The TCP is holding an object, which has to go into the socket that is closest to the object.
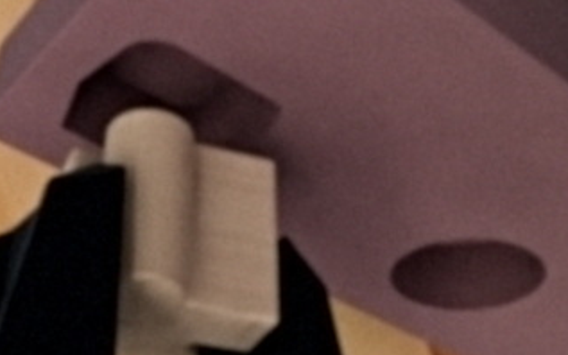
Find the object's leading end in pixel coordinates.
[160, 174]
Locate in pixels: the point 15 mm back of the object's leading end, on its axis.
[155, 261]
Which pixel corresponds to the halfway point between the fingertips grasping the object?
[157, 238]
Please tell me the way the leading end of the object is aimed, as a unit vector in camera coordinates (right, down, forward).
[0.04, -0.84, 0.54]
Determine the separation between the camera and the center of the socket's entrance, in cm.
13.5 cm
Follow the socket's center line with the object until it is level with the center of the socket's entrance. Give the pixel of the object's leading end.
[168, 124]
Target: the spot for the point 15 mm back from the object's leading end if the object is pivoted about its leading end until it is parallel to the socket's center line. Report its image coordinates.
[147, 260]
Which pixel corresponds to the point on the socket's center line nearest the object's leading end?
[159, 168]
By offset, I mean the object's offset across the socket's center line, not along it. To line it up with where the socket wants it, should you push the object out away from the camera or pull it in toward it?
Pull in
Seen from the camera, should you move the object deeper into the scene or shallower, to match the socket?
Shallower
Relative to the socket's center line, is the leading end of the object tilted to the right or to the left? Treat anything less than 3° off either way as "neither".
left
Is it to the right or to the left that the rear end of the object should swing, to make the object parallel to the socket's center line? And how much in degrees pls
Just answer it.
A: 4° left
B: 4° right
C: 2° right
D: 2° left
A
